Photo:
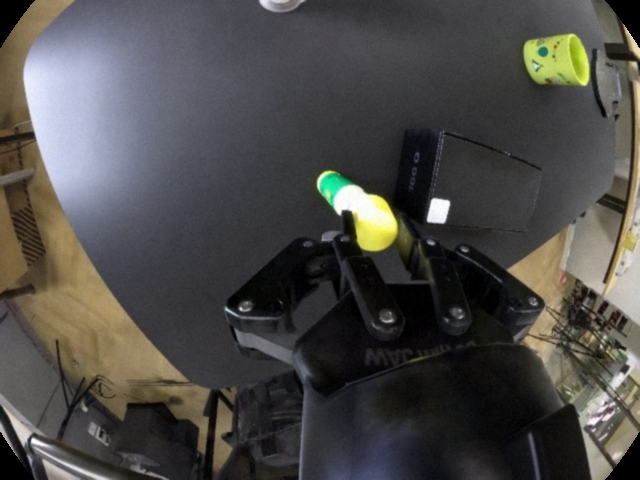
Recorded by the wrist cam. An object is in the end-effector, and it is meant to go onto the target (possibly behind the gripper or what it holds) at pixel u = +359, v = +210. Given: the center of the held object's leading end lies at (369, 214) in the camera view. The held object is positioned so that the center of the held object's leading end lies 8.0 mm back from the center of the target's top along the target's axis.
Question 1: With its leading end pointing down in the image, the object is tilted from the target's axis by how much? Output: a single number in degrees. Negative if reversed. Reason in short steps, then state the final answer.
Leading end at (369, 214)
20 mm back along its center line: (373, 225)
If it were straight, that would be at (379, 223)
The difference has a component of 2.9 px down in the image
At about 1.4 px/mm, that's 2.9 / 1.4 = 2.1 mm
Its tail end leans asin(2.1 / 20) = 6° that way, so its leading end points up in the image
Final answer: -6

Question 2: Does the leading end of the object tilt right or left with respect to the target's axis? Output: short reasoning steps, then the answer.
Leading end at (369, 214)
20 mm back along its center line: (373, 225)
If it were straight, that would be at (379, 223)
The difference has a component of 5.7 px left
At about 1.37 px/mm, that's 5.7 / 1.37 = 4.2 mm
Its tail end leans asin(4.2 / 20) = 12° that way, so its leading end points right
Final answer: right

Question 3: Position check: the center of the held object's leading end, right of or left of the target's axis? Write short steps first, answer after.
Leading end at (369, 214), target at (359, 210)
Gap along the axis ≈ 8.0 mm
Pushed straight on, it lands at (365, 210)
Its miss has a component of 6.0 px right
Scale that way ≈ 1.23 px/mm
Offset = 6.0 / 1.23 = 4.9 mm
Final answer: right
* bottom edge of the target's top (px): (359, 225)
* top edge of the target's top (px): (360, 194)
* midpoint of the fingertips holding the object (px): (372, 224)
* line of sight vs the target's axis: 25°
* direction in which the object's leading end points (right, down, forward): [0.03, -0.49, 0.87]
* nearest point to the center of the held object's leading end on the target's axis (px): (363, 213)
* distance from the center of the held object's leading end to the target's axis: 4.9 mm
